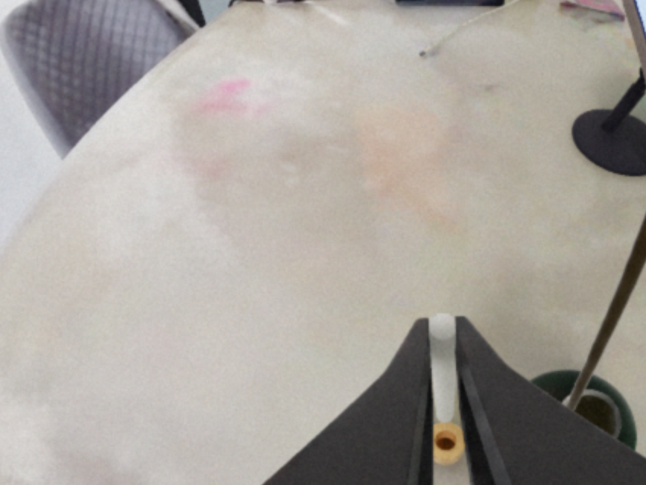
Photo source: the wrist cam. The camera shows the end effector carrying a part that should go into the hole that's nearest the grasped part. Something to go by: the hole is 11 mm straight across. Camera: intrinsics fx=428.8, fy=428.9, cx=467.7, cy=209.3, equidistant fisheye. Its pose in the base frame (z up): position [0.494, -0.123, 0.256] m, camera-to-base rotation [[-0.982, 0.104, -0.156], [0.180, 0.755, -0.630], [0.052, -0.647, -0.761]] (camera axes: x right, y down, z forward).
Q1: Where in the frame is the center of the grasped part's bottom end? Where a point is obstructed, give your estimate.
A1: (444, 415)
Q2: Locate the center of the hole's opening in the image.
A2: (445, 440)
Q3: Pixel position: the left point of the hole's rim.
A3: (434, 440)
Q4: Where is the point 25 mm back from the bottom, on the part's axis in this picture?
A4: (444, 402)
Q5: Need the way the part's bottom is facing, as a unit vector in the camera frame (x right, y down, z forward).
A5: [-0.04, 0.64, 0.76]
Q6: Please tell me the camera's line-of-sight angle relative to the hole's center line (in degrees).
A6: 10
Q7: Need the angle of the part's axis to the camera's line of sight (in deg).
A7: 13
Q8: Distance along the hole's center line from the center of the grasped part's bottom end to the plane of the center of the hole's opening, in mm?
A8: Can't tell exactly from nearly end-on: probably 10 to 34 mm. A side view would help.
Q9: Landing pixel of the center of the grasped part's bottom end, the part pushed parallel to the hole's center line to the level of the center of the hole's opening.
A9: (444, 425)
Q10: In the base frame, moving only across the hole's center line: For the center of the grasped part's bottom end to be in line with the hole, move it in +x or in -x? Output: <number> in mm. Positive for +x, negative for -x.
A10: 0.9
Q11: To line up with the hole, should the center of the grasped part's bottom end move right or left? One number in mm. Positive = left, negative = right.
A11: -0.6
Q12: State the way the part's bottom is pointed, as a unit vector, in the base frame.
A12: [-0.01, 0.00, -1.00]
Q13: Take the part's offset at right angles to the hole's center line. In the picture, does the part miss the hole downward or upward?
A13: It misses upward in the picture.
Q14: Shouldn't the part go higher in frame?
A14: No
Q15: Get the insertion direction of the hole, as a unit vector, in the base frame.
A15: [0.00, 0.00, -1.00]
